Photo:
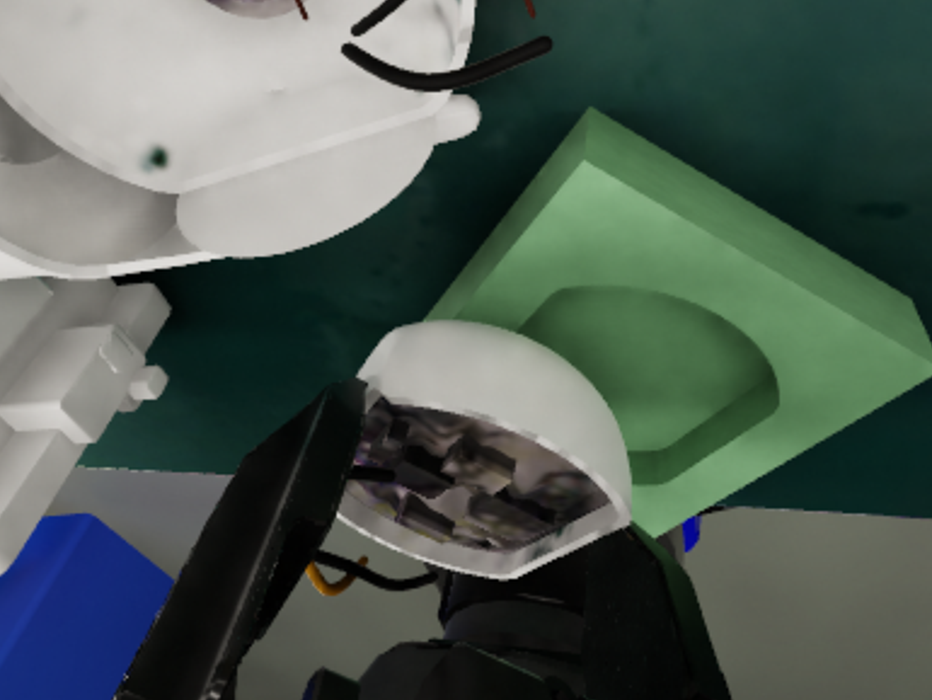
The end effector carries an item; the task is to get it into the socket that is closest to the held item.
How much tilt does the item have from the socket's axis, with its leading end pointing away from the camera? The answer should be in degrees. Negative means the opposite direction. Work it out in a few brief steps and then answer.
If it were straight, the item would be seen about 54° from end-on
It's seen about 59° from end-on
Its rear end leans 59 - 54 = 5° farther from the camera, so its leading end points closer to the camera
Answer: -5

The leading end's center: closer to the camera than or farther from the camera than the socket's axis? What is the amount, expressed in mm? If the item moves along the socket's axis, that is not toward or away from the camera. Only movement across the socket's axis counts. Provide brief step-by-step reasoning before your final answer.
Leading end at (483, 393), socket at (615, 397)
Gap along the axis ≈ 5.9 mm
Pushed straight in, it lands at (487, 375)
Its miss has a component of 1.5 px closer to the camera
Scale that way ≈ 2.37 px/mm
Offset = 1.5 / 2.37 = 0.6 mm
Answer: Closer, 0.6 mm

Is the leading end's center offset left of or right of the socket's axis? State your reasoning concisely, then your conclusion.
Leading end at (483, 393), socket at (615, 397)
Gap along the axis ≈ 5.9 mm
Pushed straight in, it lands at (487, 375)
Its miss has a component of 129.9 px left
Scale that way ≈ 3.76 px/mm
Offset = 129.9 / 3.76 = 34.5 mm
Answer: Left

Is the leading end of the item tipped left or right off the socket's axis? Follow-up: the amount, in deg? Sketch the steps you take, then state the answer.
Leading end at (483, 393)
50 mm back along its center line: (425, 604)
If it were straight, that would be at (437, 599)
The difference has a component of 12.4 px left
At about 4.85 px/mm, that's 12.4 / 4.85 = 2.6 mm
Its rear end leans asin(2.6 / 50) = 3° that way, so its leading end points right
Answer: Right, 3°
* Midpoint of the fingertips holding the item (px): (482, 449)
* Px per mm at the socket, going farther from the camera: 2.4
